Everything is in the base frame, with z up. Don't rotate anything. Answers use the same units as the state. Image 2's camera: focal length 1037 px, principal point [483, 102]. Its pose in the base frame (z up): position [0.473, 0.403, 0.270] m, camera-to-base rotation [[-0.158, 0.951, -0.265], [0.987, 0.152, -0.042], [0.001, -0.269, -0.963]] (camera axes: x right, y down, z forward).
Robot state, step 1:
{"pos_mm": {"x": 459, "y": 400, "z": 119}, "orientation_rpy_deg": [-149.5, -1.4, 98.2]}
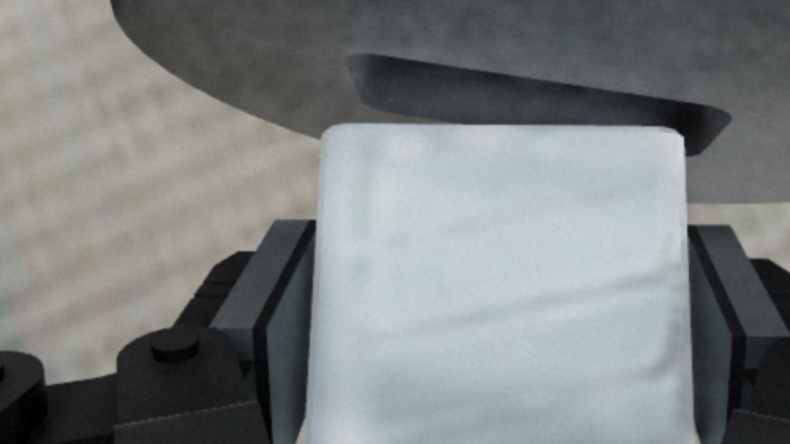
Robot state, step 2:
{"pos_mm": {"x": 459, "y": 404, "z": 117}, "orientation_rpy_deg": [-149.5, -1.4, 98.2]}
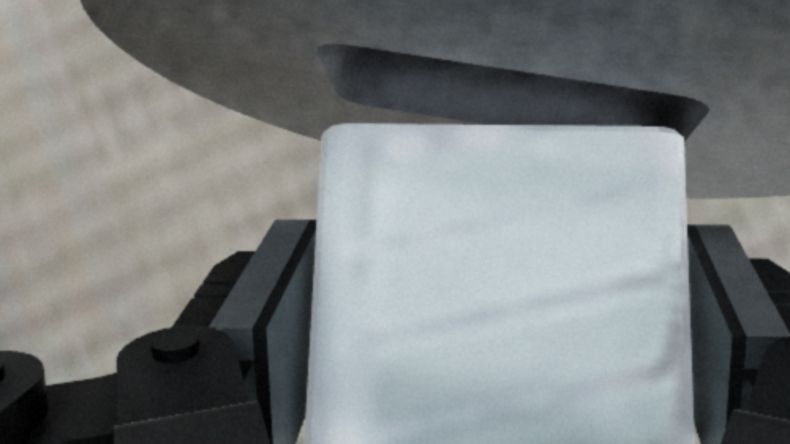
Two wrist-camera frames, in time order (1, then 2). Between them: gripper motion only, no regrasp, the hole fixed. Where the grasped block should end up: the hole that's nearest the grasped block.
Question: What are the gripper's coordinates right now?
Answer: {"x": 459, "y": 404, "z": 117}
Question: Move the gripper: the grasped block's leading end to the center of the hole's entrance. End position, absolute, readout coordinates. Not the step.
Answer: {"x": 452, "y": 404, "z": 117}
